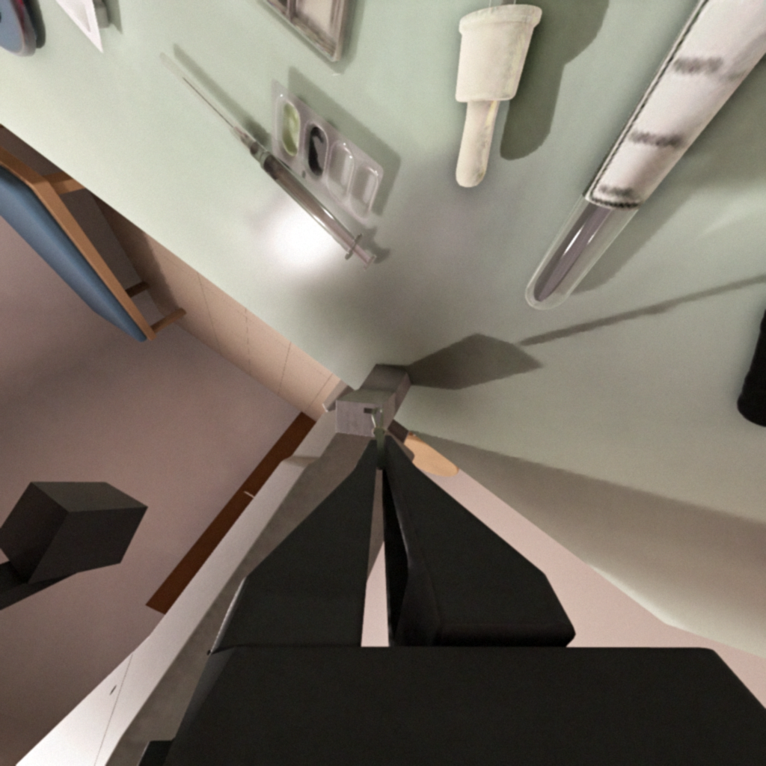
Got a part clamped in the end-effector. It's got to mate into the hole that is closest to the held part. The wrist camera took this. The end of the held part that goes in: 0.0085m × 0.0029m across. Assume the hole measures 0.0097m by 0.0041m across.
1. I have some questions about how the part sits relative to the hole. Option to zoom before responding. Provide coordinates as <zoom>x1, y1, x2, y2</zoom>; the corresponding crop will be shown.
<zoom>330, 350, 430, 450</zoom>
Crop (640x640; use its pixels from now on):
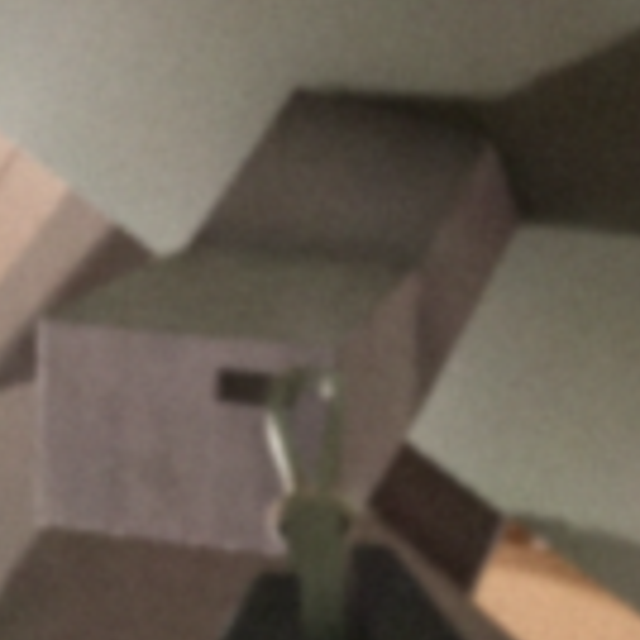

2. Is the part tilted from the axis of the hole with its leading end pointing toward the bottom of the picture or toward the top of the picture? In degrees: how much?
2° up

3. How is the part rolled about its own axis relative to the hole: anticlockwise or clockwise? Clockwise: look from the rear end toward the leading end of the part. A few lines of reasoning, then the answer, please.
Across its leading end, its midline runs from (282, 379) to (328, 375)
Matched to the hole, that would run from (282, 376) to (328, 378)
So it's rolled about 6° anticlockwise
Answer: Anticlockwise

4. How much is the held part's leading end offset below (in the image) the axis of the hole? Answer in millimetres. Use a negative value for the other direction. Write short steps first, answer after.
Leading end at (305, 377), hole at (256, 389)
Gap along the axis ≈ 1.9 mm
Pushed straight in, it lands at (309, 373)
Its miss has a component of 18.5 px toward the top of the picture
Scale that way ≈ 8.44 px/mm
Offset = 18.5 / 8.44 = 2.2 mm
Answer: -2.2

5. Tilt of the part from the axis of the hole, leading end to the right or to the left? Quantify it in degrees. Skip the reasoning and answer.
15° left

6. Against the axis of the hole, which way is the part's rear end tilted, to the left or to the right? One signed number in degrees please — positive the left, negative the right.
-15

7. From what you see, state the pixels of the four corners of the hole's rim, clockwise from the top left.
(217, 367), (297, 376), (296, 410), (216, 401)

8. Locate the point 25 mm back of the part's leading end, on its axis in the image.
(309, 450)

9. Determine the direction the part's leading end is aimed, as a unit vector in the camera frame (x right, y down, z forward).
[-0.04, -0.18, 0.98]
